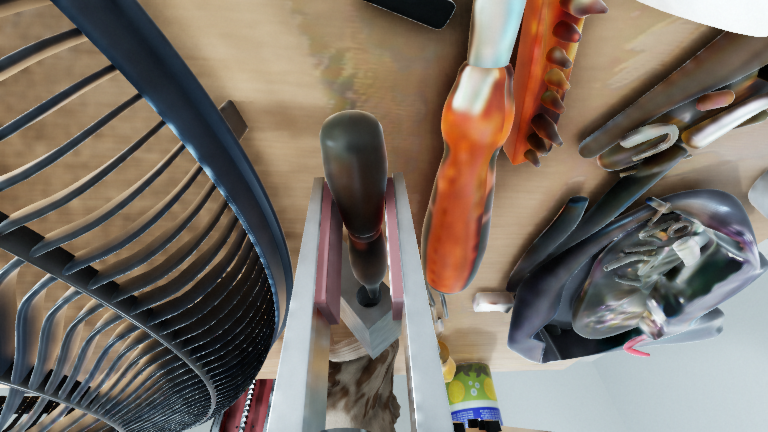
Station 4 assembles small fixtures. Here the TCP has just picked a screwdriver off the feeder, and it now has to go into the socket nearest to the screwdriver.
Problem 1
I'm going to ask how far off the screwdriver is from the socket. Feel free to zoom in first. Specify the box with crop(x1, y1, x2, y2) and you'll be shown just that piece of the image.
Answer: crop(320, 230, 420, 330)
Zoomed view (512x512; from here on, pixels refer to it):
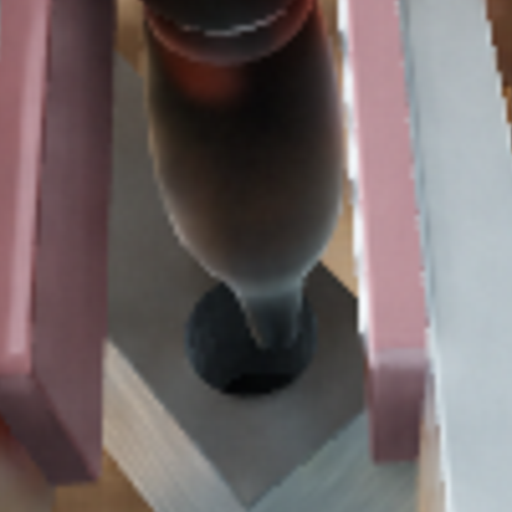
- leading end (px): x=275, y=335
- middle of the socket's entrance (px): x=251, y=333
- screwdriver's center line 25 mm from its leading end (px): x=259, y=213
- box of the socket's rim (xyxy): [183, 274, 319, 397]
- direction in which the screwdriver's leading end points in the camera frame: [0.03, 0.66, 0.75]
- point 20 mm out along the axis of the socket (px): x=237, y=229
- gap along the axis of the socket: 0.1 mm
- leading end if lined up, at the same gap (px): x=251, y=333
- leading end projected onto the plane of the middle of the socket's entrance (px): x=275, y=335

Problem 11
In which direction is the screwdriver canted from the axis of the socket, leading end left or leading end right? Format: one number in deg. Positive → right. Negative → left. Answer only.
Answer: 1

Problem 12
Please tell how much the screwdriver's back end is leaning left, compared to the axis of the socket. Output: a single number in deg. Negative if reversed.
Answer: 1

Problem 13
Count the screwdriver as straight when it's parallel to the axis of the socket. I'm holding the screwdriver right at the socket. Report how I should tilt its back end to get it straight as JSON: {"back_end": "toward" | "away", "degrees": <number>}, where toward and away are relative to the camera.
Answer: {"back_end": "away", "degrees": 3}

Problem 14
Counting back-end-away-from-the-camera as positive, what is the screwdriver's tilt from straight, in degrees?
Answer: -3 degrees

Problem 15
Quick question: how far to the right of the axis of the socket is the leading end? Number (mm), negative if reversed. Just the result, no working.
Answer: 2.5

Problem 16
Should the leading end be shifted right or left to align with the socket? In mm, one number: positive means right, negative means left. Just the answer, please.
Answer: -2.5
